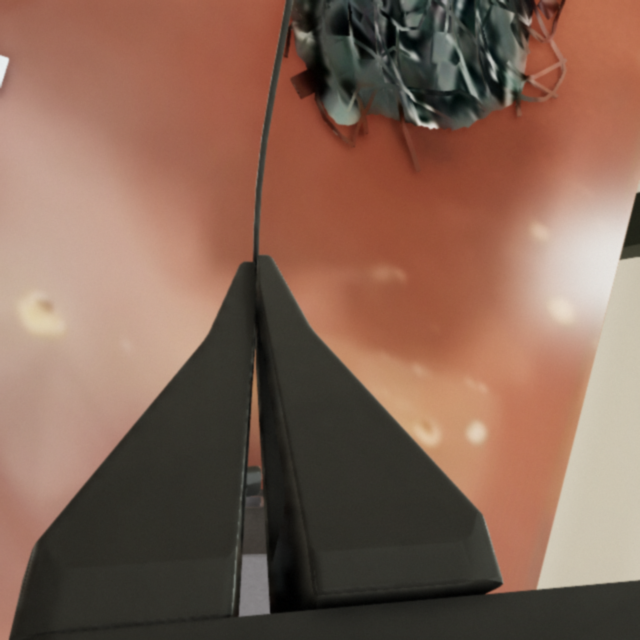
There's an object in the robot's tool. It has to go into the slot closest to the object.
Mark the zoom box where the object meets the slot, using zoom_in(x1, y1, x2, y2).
zoom_in(190, 430, 290, 530)
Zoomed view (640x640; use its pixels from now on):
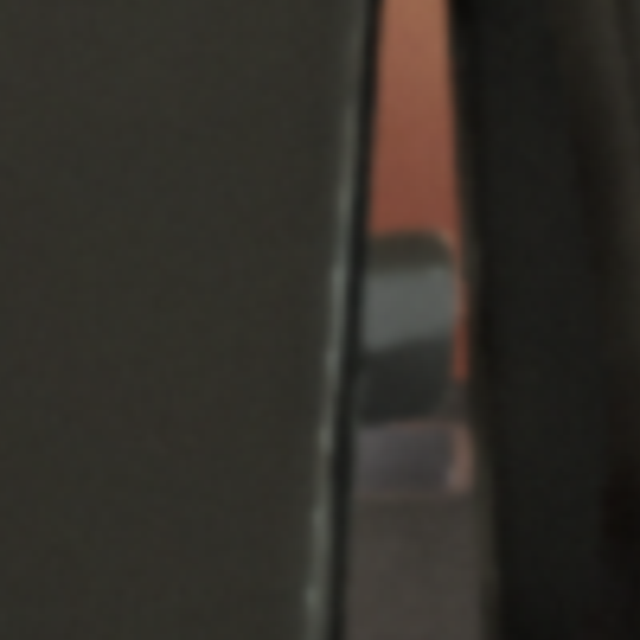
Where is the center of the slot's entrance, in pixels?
x=328, y=460
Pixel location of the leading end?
x=336, y=412
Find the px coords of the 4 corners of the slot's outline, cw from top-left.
x=205, y=429, x=455, y=426, x=453, y=491, x=197, y=495
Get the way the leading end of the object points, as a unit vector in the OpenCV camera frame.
[-0.14, 0.86, 0.49]
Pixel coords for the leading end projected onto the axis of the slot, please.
x=329, y=435
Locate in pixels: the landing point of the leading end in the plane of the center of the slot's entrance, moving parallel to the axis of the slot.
x=336, y=437
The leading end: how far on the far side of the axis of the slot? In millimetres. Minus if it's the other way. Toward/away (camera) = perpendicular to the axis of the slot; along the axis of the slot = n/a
1.6
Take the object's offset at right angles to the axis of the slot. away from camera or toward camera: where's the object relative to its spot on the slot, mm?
away from camera, 1.6 mm
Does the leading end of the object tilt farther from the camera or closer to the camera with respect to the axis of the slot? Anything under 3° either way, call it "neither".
Farther
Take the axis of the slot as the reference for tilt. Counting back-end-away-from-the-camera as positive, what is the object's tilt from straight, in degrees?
-10 degrees
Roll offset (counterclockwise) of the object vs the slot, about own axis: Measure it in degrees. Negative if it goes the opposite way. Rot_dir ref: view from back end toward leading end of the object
10
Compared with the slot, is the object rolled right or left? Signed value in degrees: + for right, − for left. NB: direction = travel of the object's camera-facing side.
10
